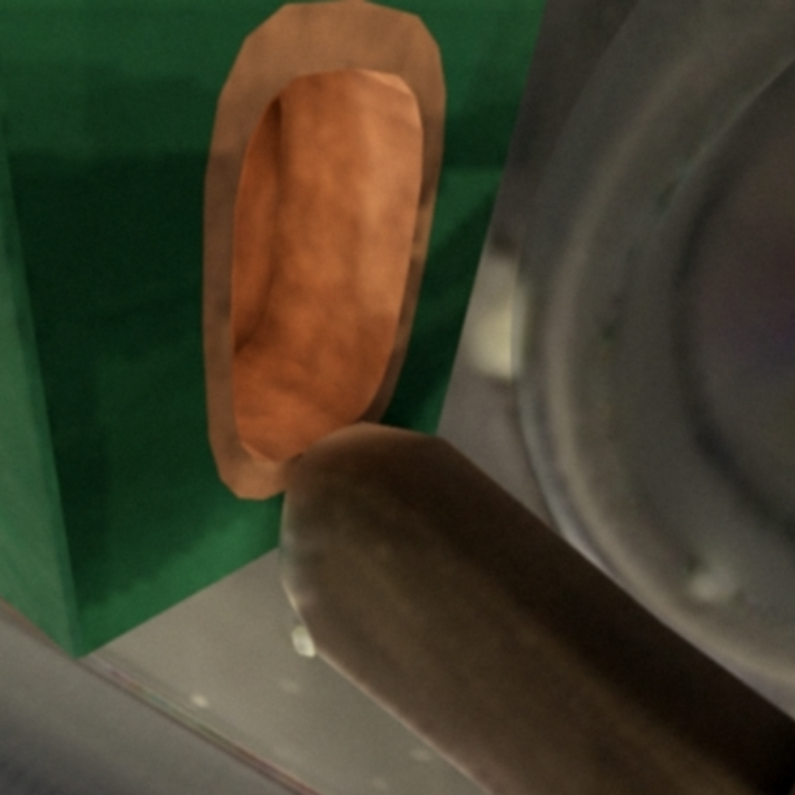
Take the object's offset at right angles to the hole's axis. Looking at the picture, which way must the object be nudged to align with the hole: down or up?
Up

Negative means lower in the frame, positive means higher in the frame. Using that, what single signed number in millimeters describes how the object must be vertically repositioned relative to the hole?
+15 mm

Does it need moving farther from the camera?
No.

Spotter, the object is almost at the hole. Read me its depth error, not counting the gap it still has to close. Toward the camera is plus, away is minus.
-14 mm

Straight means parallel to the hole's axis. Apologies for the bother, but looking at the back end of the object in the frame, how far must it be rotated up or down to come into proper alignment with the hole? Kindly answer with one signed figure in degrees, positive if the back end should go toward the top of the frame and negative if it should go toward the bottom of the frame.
+5°

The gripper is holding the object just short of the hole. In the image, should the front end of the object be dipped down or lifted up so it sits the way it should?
down
